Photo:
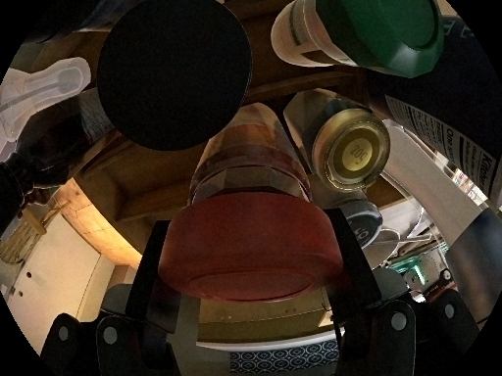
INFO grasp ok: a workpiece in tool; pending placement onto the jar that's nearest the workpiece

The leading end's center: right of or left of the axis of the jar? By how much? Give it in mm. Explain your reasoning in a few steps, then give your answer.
Leading end at (250, 247), jar at (251, 239)
Gap along the axis ≈ 5.0 mm
Pushed straight on, it lands at (250, 235)
Its miss has a component of 1.1 px left
Scale that way ≈ 2.79 px/mm
Offset = 1.1 / 2.79 = 0.4 mm
So: left, 0.4 mm
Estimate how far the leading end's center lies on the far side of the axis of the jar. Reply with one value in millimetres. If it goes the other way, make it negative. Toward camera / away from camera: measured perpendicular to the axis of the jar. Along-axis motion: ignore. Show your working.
Leading end at (250, 247), jar at (251, 239)
Gap along the axis ≈ 5.0 mm
Pushed straight on, it lands at (250, 235)
Its miss has a component of 3.7 px toward the camera
Scale that way ≈ 1.68 px/mm
Offset = 3.7 / 1.68 = 2.2 mm
So: -2.2
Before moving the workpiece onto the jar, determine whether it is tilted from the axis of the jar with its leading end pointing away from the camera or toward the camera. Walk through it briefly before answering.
Leading end at (250, 247)
10 mm back along its center line: (251, 275)
If it were straight, that would be at (251, 273)
The difference has a component of 2.0 px away from the camera
At about 1.39 px/mm, that's 2.0 / 1.39 = 1.4 mm
Its tail end leans asin(1.4 / 10) = 8° that way, so its leading end points toward the camera
So: toward
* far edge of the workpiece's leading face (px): (251, 273)
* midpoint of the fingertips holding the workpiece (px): (248, 225)
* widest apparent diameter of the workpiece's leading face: 164 px
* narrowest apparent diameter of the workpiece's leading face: 81 px
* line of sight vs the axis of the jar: 53°
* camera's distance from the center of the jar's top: 6.9 cm
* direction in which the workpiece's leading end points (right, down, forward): [-0.03, -0.71, 0.70]
